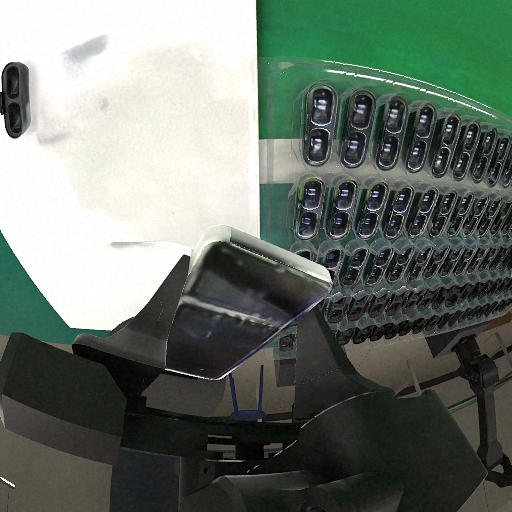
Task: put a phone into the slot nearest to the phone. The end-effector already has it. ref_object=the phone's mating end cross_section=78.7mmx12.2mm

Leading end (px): (181, 368)
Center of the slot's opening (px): (162, 368)
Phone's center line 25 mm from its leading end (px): (189, 359)
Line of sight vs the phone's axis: 25 degrees
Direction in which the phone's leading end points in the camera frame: [-0.50, 0.64, 0.58]

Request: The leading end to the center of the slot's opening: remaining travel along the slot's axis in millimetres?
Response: Unclear at this size: about 24 to 54 mm. A closer look would settle it.
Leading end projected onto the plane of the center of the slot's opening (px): (176, 379)
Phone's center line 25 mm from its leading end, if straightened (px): (185, 358)

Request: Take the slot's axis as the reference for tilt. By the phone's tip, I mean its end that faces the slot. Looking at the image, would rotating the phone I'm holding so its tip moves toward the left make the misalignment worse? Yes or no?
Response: Yes

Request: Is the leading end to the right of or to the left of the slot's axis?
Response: Right

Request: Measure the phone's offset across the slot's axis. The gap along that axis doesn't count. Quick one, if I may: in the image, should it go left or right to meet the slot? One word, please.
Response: left

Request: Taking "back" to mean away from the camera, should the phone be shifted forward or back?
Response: back

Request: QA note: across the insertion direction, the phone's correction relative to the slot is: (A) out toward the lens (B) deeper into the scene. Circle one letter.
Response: B
